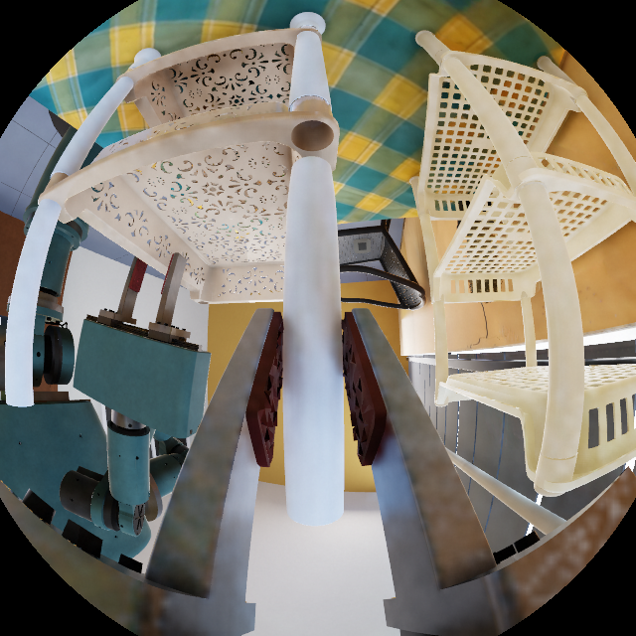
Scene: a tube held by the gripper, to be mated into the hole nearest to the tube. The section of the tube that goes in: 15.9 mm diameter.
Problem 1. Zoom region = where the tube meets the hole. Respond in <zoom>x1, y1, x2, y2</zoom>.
<zoom>210, 80, 470, 340</zoom>
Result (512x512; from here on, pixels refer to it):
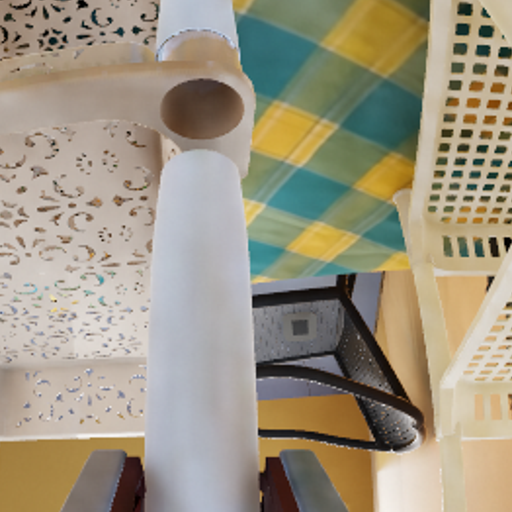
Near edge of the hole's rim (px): (201, 78)
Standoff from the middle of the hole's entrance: 10.2 mm
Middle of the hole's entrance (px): (201, 110)
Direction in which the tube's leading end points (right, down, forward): [-0.01, -0.98, 0.18]
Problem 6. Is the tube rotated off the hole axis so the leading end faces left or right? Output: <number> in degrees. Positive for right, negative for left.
0
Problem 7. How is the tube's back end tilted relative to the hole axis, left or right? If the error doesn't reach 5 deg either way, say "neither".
neither
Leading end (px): (200, 175)
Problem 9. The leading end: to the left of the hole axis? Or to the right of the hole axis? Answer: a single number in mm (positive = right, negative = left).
-0.5
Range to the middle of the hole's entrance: 10.4 cm
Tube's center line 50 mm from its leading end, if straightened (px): (203, 419)
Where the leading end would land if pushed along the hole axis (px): (199, 141)
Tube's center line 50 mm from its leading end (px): (201, 418)
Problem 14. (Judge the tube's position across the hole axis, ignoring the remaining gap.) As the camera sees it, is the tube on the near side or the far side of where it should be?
the far side
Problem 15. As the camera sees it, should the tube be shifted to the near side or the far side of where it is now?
the near side
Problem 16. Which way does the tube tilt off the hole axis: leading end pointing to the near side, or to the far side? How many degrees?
Far side, 1 deg
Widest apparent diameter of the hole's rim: 85 px
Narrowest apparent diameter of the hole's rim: 61 px
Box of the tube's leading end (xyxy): [161, 148, 239, 199]
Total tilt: 1 deg
